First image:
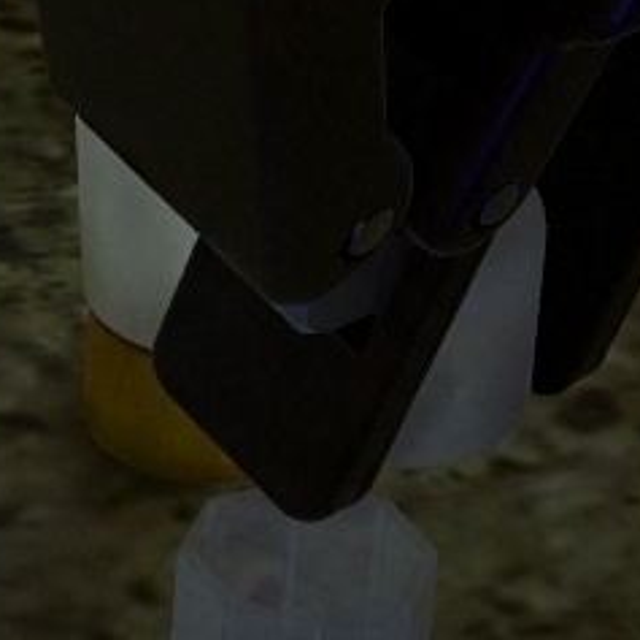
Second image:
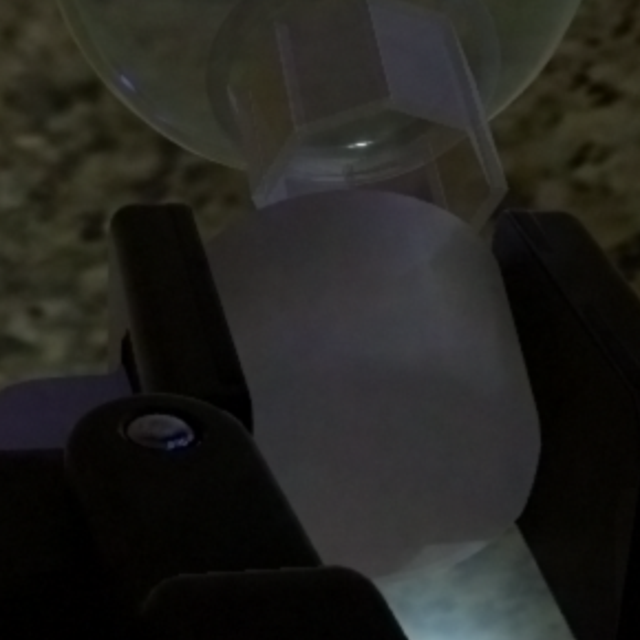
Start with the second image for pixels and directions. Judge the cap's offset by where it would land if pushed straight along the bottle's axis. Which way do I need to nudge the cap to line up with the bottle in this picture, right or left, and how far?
Right, 5.9 mm
